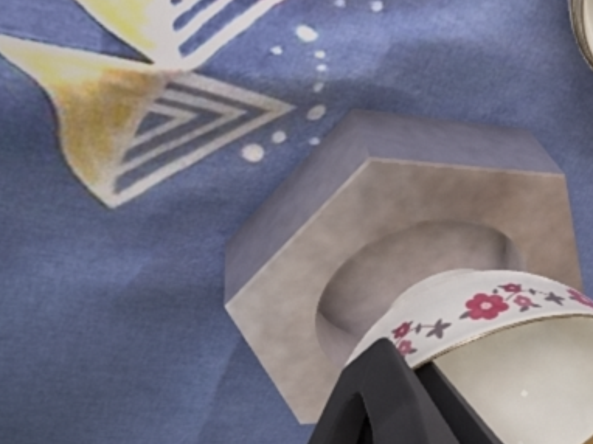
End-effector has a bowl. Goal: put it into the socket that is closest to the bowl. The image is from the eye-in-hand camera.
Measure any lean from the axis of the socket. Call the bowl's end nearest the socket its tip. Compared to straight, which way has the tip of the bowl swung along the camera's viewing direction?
Toward the camera

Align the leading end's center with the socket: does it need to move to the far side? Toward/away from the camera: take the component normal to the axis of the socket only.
Yes

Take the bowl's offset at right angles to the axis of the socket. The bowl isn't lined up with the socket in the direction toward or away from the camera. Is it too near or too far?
Too near
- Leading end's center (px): (442, 311)
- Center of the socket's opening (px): (426, 307)
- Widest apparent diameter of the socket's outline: 221 px
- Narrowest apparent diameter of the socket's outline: 152 px
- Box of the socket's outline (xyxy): [315, 218, 526, 383]
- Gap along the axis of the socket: 3.34 cm
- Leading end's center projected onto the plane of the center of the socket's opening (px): (415, 242)
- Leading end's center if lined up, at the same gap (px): (451, 379)
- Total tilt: 8°
